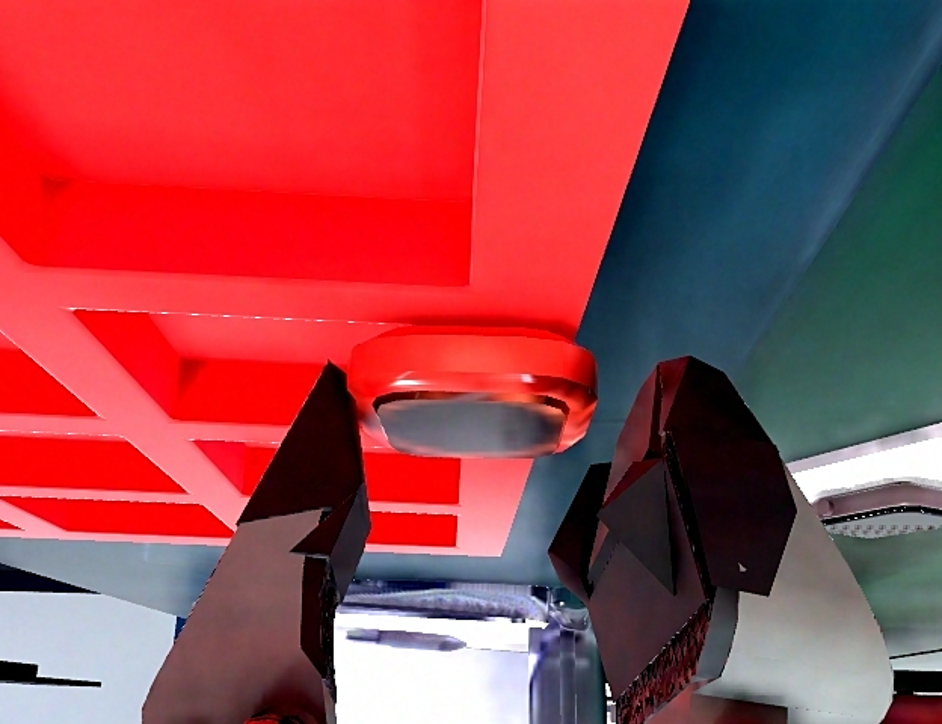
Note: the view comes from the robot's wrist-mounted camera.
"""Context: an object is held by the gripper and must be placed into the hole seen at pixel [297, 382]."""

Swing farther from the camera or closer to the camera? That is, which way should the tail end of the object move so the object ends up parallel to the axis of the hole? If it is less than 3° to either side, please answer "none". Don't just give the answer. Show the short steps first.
Leading end at [473, 366]
10 mm back along its center line: [471, 435]
If it were straight, that would be at [471, 435]
The difference has a component of 0.4 px farther from the camera
At about 2.04 px/mm, that's 0.4 / 2.04 = 0.2 mm
Its tail end leans asin(0.2 / 10) = 1° that way, so its leading end points closer to the camera
=> none
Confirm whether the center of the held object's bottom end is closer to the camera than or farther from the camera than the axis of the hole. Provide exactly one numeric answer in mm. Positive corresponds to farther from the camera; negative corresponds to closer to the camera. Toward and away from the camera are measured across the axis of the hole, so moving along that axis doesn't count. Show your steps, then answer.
Leading end at [473, 366], hole at [297, 382]
Gap along the axis ≈ 1.1 mm
Pushed straight in, it lands at [474, 359]
Its miss has a component of 33.7 px closer to the camera
Scale that way ≈ 2.18 px/mm
Offset = 33.7 / 2.18 = 15.5 mm
=> -15.5
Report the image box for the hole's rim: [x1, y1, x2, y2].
[69, 310, 479, 434]
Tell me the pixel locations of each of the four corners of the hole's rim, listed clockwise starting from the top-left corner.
[69, 310], [479, 328], [461, 434], [165, 421]
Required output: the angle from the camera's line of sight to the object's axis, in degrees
72°
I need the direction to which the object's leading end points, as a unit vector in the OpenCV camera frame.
[0.03, -0.95, 0.31]
